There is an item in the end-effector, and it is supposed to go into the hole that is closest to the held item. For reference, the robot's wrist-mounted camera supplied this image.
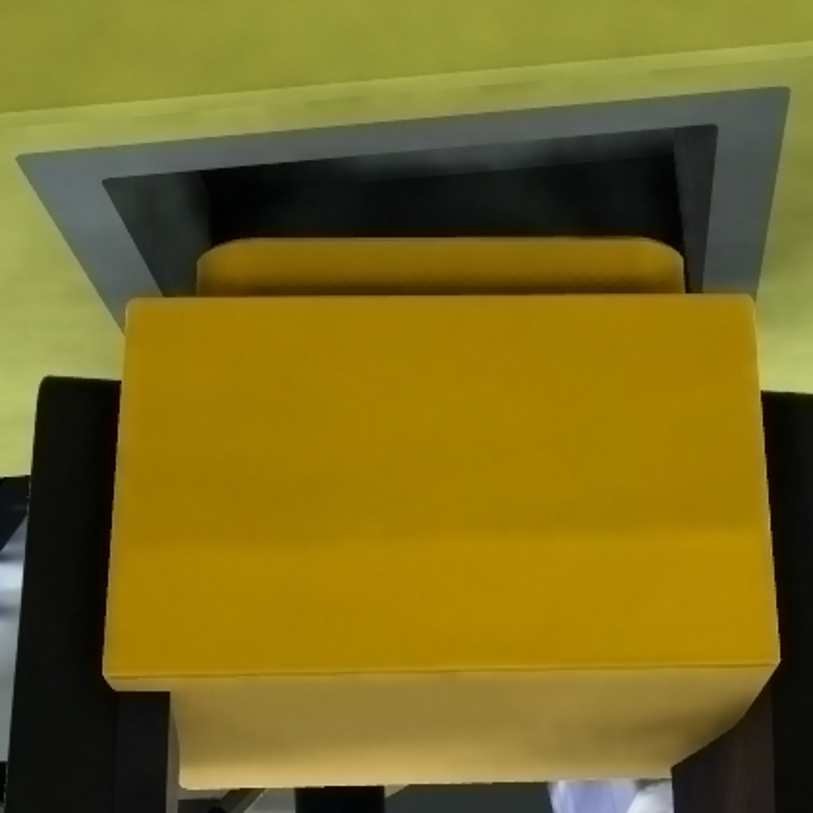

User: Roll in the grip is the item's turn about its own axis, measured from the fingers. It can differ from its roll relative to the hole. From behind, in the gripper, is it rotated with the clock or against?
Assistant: against

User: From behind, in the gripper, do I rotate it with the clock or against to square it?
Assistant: with

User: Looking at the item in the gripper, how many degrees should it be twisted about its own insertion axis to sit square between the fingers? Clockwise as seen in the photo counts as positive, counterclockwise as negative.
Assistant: 7°

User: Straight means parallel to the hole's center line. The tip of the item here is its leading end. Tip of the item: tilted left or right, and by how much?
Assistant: Right by 3°

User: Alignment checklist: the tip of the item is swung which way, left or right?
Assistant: right

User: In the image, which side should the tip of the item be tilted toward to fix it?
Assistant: Left

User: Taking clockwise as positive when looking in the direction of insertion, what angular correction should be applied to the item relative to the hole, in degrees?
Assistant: -5°

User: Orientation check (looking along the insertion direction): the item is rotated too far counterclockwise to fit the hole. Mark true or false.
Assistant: False
